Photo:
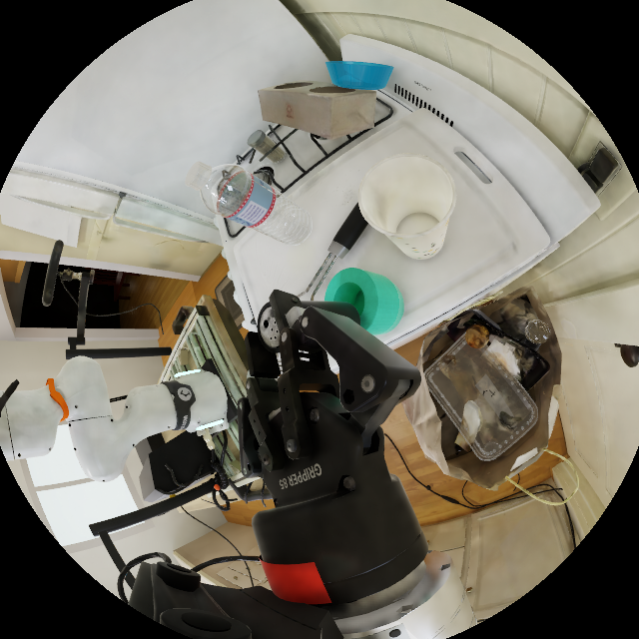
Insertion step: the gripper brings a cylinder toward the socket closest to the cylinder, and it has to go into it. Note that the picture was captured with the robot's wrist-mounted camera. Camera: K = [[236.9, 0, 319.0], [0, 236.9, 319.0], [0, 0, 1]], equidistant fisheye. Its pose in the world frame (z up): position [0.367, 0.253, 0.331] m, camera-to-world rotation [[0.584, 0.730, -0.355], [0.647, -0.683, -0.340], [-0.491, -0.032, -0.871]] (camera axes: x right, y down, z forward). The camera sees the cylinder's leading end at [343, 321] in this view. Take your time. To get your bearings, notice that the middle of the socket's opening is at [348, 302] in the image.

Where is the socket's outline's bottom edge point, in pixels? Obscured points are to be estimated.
[347, 322]
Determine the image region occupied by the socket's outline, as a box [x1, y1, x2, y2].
[333, 282, 364, 322]
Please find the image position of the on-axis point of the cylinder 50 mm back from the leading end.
[310, 324]
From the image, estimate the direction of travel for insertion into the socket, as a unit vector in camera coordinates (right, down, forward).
[0.73, 0.00, 0.68]
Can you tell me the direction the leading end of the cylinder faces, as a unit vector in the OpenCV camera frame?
[0.63, -0.04, 0.77]
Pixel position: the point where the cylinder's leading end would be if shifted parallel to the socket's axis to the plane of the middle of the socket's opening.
[347, 321]
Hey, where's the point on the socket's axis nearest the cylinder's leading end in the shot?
[344, 302]
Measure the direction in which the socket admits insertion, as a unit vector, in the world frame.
[0.18, 0.24, -0.95]
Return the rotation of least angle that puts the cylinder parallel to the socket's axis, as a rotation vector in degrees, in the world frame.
[4, -7, -1]
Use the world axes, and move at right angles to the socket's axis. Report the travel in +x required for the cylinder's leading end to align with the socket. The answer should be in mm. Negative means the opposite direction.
-14
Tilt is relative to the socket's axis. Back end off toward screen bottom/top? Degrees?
Toward screen bottom, 2°
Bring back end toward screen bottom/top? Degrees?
Toward screen top, 2°
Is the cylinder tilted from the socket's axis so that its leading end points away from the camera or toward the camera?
away
